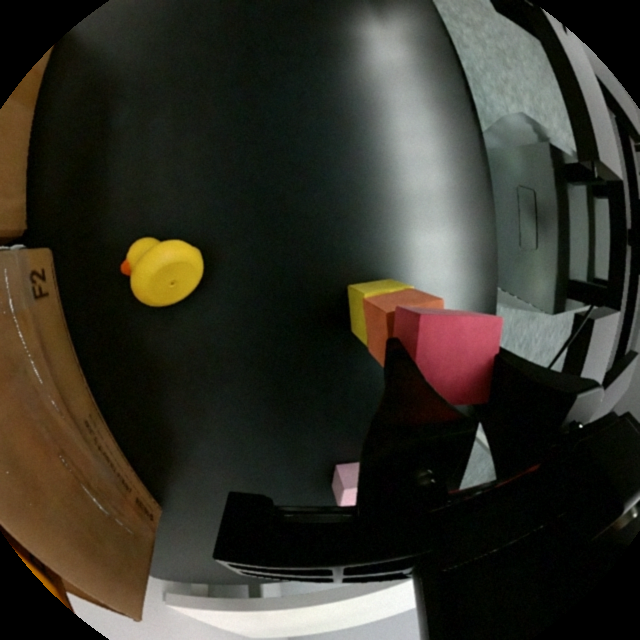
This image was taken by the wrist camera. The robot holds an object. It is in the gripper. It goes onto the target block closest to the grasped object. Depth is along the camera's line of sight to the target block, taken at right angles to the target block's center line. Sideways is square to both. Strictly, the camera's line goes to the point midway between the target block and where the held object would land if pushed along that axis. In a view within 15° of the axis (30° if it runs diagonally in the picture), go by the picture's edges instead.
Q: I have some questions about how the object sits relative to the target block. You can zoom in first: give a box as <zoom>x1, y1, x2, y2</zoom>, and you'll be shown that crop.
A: <zoom>330, 230, 510, 410</zoom>
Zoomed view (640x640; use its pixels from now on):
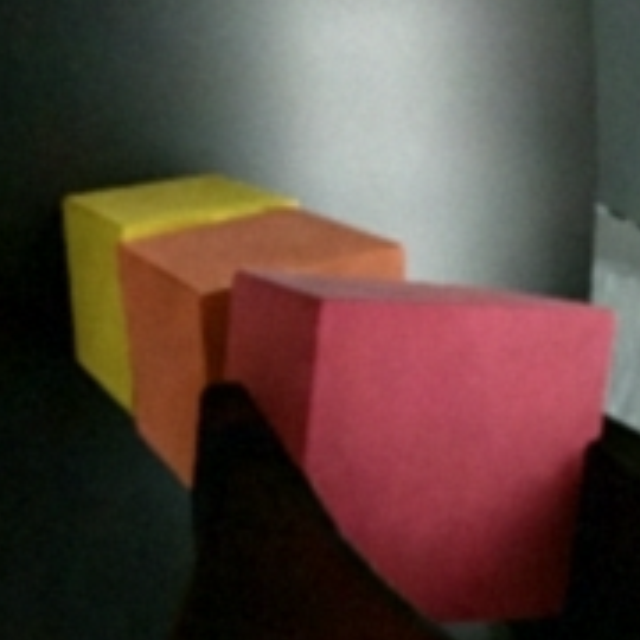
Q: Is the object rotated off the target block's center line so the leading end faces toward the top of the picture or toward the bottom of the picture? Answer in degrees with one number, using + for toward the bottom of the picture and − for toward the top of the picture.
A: 1
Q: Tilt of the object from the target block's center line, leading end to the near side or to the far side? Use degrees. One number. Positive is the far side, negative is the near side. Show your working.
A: Leading end at [344, 402]
30 mm back along its center line: [440, 461]
If it were straight, that would be at [479, 493]
The difference has a component of 44.2 px to the near side
At about 5.84 px/mm, that's 44.2 / 5.84 = 7.6 mm
Its rear end leans asin(7.6 / 30) = 15° that way, so its leading end points to the far side
Answer: 15
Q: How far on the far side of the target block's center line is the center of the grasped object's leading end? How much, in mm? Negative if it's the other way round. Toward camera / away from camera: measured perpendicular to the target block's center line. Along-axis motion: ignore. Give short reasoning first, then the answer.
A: Leading end at [344, 402], target block at [315, 384]
Gap along the axis ≈ 7.4 mm
Pushed straight on, it lands at [318, 384]
Its miss has a component of 2.7 px to the far side
Scale that way ≈ 5.42 px/mm
Offset = 2.7 / 5.42 = 0.5 mm
Answer: 0.5
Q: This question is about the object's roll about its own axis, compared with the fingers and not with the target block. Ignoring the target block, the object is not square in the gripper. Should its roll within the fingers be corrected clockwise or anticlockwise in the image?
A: Anticlockwise
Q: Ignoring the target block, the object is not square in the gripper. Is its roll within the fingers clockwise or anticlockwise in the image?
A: Clockwise
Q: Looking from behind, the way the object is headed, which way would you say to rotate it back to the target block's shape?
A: Counterclockwise.
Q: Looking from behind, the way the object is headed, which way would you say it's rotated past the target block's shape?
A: Clockwise.
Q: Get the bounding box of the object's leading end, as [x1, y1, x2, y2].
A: [206, 267, 471, 521]
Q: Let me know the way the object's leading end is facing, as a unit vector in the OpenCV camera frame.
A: [0.03, -0.13, 0.99]
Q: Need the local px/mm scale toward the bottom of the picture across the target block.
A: 6.9
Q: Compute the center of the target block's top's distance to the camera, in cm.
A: 13.8 cm
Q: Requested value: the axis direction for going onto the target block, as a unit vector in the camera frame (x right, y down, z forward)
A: [-0.18, -0.27, 0.95]
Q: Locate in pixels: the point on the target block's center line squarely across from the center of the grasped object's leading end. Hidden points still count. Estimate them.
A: [342, 401]
